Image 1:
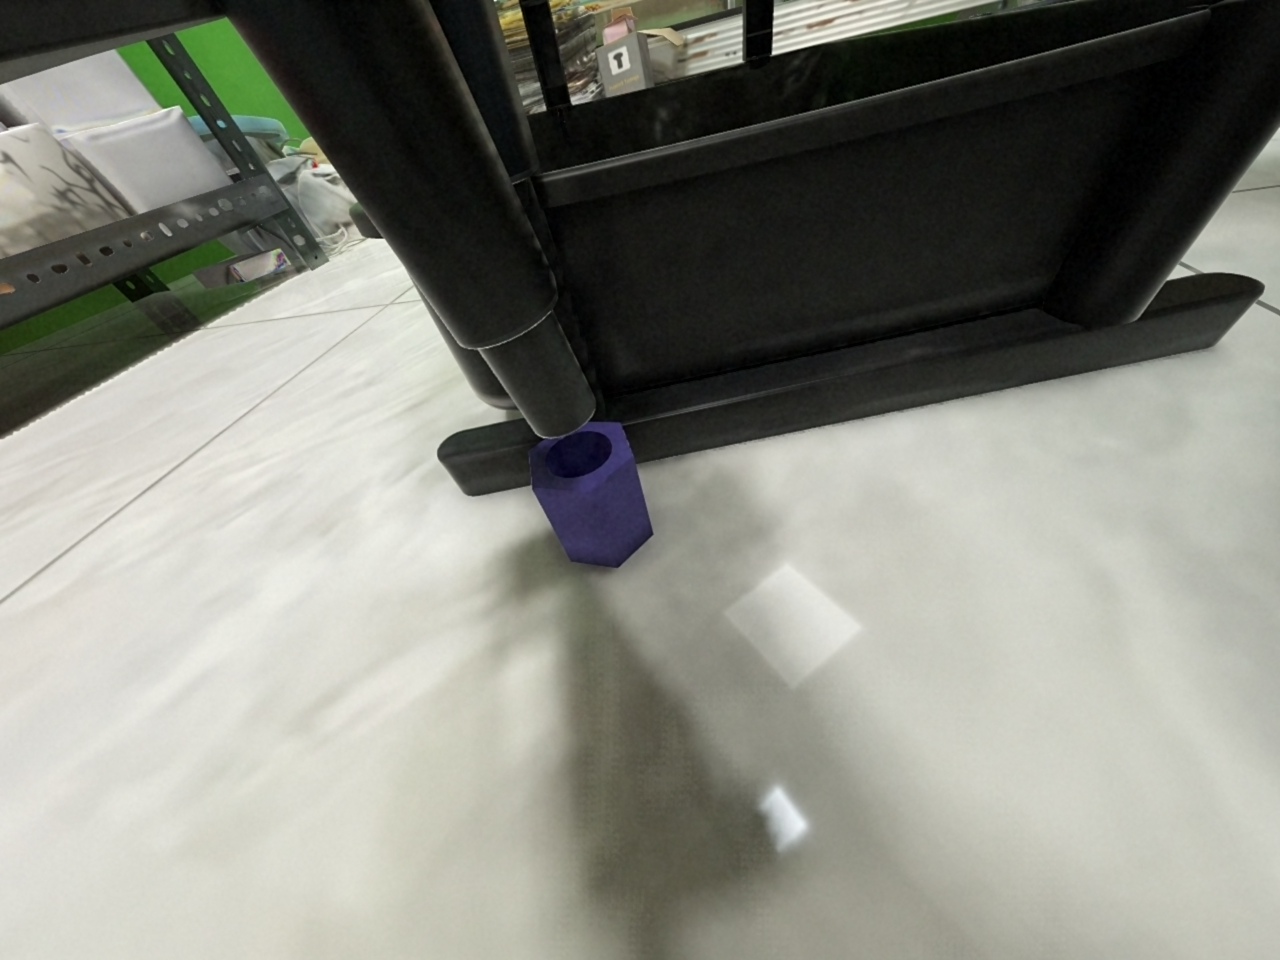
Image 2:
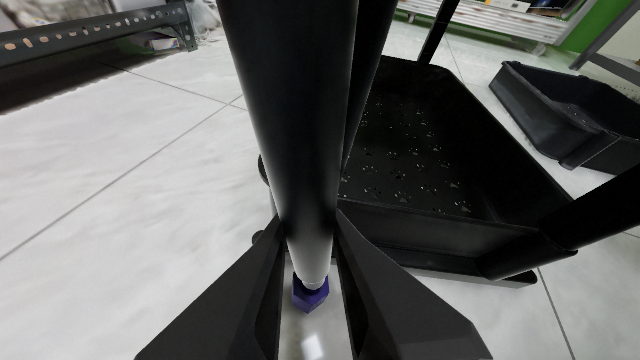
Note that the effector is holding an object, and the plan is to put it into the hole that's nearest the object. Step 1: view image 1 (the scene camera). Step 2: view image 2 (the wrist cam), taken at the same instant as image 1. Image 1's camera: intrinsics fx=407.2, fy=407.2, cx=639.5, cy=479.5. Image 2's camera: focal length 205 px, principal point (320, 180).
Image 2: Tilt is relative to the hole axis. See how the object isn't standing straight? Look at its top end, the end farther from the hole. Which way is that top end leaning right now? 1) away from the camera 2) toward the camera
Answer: 2
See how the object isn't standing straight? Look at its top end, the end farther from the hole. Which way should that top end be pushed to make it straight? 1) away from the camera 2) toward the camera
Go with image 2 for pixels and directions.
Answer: 1
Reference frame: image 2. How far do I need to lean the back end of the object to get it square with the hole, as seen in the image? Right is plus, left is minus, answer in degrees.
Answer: 7°
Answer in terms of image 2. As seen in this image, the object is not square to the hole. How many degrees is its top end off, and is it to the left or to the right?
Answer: 7 degrees, to the left
